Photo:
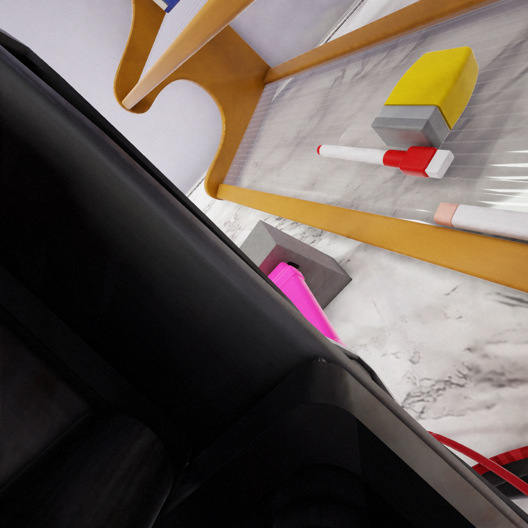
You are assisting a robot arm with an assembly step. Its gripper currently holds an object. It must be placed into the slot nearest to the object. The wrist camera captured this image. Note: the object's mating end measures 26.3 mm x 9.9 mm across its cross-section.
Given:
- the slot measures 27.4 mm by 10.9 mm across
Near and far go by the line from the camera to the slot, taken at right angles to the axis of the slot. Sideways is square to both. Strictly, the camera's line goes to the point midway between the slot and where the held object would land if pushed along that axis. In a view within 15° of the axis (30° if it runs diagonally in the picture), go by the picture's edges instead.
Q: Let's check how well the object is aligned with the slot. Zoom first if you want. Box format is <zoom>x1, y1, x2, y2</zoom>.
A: <zoom>220, 230, 320, 330</zoom>
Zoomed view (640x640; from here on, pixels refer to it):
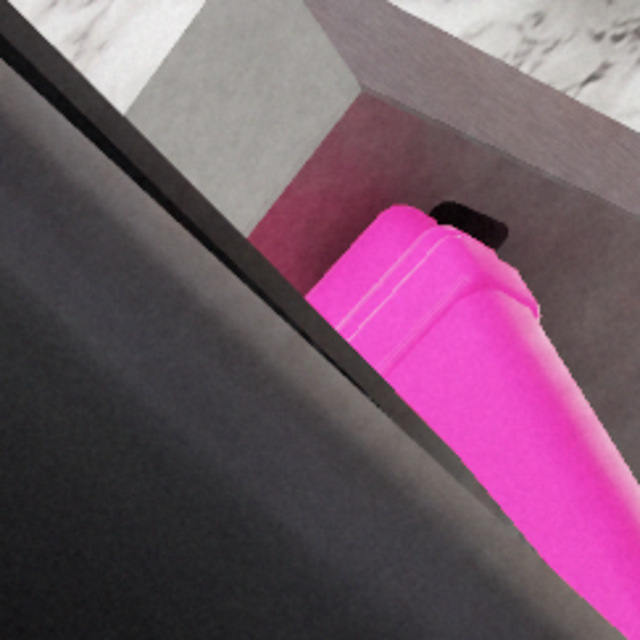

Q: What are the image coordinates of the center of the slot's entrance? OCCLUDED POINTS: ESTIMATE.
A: (397, 311)

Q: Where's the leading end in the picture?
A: (353, 270)

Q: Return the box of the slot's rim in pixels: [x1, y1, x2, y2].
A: [280, 196, 515, 416]

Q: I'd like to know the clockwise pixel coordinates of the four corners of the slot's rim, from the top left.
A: (443, 196), (515, 228), (355, 416), (280, 393)

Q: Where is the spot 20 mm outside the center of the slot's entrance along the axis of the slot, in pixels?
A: (481, 450)

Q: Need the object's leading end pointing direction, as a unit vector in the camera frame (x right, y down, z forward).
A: [-0.26, -0.56, 0.79]

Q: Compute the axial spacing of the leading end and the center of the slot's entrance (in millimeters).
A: 1.1

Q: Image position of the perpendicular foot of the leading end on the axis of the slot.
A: (401, 318)

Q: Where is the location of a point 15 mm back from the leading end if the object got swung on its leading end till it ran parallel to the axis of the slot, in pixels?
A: (416, 374)

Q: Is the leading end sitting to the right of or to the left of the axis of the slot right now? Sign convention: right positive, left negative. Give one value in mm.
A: -1.6

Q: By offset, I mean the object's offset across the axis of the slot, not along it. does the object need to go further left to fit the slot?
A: no

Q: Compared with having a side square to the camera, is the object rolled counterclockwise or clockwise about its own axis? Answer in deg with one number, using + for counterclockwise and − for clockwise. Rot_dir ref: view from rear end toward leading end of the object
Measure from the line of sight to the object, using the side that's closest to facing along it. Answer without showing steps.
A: 27

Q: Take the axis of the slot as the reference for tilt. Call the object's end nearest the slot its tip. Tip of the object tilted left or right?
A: Right

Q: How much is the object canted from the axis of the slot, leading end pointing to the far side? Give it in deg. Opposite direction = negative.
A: 7

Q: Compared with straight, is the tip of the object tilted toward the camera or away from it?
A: The tip is tilted 7° away from the camera.

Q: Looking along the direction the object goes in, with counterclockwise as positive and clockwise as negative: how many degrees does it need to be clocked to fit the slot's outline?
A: 4°

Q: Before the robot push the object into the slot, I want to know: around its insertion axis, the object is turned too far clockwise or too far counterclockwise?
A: Too far clockwise

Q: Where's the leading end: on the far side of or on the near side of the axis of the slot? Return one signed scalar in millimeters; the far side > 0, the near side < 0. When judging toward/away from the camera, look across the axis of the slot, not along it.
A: -9.9

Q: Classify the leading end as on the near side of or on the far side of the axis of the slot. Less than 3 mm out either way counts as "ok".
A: Near side
